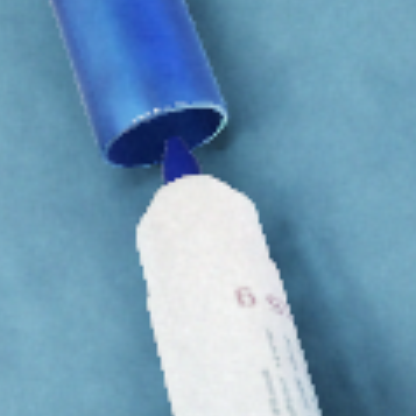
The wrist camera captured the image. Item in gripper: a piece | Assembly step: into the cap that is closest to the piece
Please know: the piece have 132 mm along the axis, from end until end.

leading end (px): (173, 142)
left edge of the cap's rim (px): (107, 158)
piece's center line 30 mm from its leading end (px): (234, 369)
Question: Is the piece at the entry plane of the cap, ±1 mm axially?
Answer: yes
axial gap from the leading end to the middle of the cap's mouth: 1 mm
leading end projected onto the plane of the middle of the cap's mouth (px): (171, 135)
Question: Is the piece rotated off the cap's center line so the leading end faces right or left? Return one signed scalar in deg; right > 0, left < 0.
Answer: 4
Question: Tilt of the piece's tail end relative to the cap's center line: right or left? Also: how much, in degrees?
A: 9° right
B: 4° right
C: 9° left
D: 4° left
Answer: D
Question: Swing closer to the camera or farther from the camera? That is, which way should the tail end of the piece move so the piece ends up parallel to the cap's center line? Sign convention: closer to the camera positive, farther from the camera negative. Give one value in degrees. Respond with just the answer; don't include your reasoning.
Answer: -18
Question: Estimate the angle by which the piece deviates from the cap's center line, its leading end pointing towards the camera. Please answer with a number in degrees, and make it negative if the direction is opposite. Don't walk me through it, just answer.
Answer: -18
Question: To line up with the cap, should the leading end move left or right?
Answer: left
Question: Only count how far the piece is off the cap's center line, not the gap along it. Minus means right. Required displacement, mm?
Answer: 1 mm
